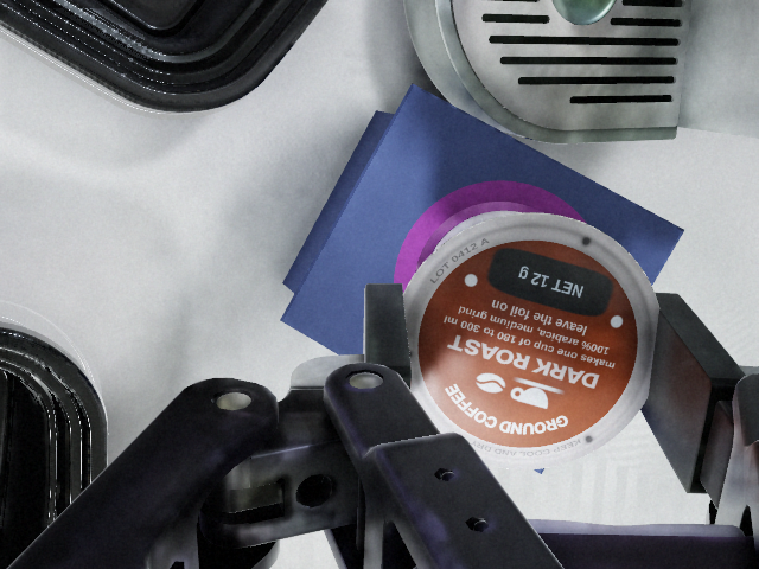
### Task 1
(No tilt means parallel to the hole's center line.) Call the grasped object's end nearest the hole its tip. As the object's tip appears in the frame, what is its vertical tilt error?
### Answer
Tip tilted up

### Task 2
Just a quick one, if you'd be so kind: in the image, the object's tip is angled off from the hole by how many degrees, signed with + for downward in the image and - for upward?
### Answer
-15°

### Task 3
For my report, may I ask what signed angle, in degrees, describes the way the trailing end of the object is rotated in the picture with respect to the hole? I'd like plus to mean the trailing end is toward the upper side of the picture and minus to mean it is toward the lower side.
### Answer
-15°

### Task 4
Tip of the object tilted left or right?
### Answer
Left

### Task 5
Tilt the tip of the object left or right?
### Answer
Right

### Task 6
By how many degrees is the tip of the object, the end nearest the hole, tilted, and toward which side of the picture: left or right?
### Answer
6° to the left
